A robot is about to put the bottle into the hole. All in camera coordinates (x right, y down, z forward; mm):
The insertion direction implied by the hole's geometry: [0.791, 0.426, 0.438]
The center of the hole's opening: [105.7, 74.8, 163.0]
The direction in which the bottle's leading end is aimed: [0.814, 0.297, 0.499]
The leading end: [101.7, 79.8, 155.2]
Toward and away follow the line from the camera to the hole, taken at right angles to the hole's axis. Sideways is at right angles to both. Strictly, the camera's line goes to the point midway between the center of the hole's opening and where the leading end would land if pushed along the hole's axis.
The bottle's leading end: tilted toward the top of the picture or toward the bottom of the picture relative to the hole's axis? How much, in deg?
8° up
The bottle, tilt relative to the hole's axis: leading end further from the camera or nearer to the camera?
further
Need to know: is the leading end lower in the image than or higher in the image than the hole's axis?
lower
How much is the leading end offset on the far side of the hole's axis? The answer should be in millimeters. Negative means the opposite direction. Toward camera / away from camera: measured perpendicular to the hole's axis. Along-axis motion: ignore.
-5
